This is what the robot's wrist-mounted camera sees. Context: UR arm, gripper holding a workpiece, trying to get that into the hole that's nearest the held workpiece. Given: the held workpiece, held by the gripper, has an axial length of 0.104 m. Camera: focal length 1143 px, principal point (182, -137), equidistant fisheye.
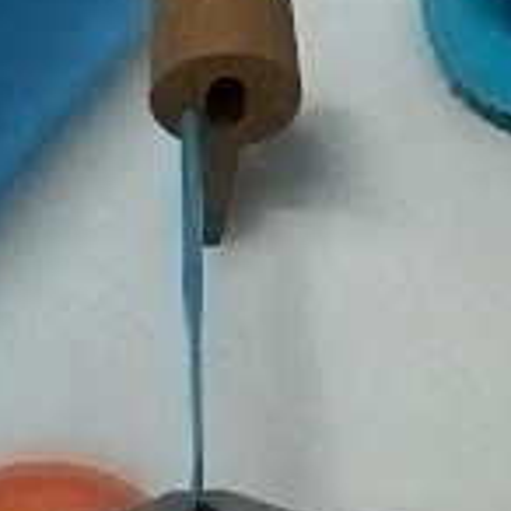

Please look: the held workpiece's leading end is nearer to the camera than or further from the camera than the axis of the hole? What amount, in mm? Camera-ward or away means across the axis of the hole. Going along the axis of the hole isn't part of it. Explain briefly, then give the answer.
Leading end at (189, 114), hole at (226, 103)
Gap along the axis ≈ 1.6 mm
Pushed straight in, it lands at (189, 108)
Its miss has a component of 4.1 px further from the camera
Scale that way ≈ 2.97 px/mm
Offset = 4.1 / 2.97 = 1.4 mm
=> further, 1.4 mm

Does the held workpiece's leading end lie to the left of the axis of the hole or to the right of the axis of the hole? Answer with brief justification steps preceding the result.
Leading end at (189, 114), hole at (226, 103)
Gap along the axis ≈ 1.6 mm
Pushed straight in, it lands at (189, 108)
Its miss has a component of 37.0 px to the left
Scale that way ≈ 4.76 px/mm
Offset = 37.0 / 4.76 = 7.8 mm
=> left
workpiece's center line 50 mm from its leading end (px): (193, 325)
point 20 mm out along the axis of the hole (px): (230, 180)
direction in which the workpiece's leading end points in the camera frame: [-0.01, -0.63, 0.78]
